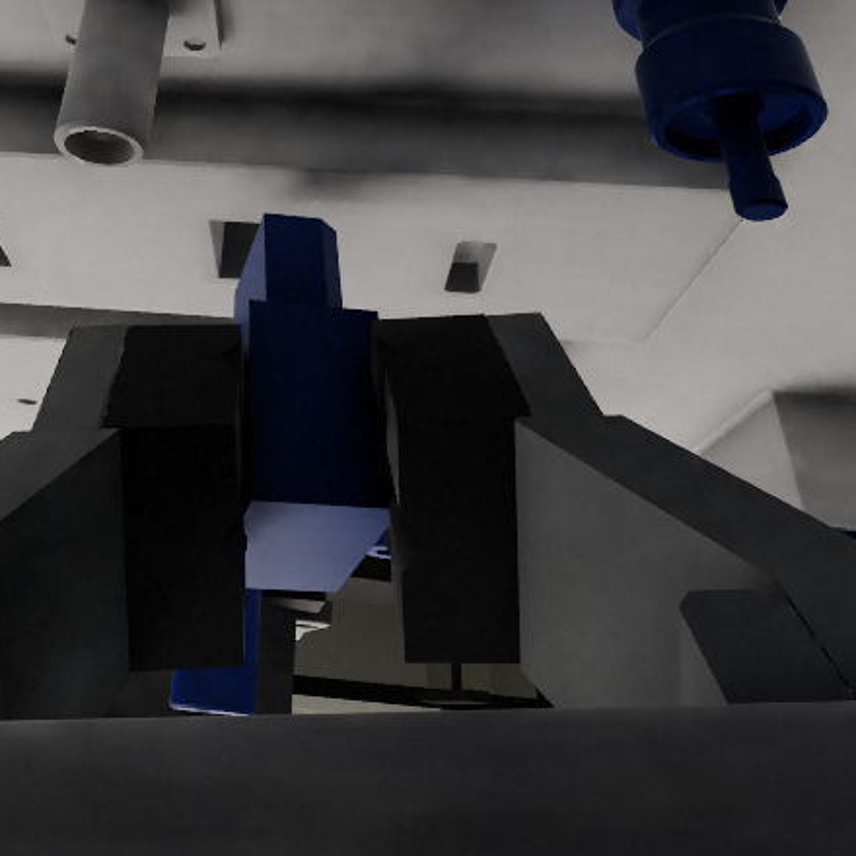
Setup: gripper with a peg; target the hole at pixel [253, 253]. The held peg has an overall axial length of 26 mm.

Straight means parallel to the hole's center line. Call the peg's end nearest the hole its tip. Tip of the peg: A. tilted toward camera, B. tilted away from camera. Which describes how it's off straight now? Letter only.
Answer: B
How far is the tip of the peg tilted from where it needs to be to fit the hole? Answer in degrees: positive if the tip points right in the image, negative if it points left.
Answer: -5°
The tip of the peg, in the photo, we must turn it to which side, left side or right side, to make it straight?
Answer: right
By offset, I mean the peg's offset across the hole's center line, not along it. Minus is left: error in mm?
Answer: 3.7 mm
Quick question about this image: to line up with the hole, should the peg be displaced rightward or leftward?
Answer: It should be displaced leftward.
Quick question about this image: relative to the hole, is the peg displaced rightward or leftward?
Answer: It's displaced rightward.
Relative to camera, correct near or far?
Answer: Far
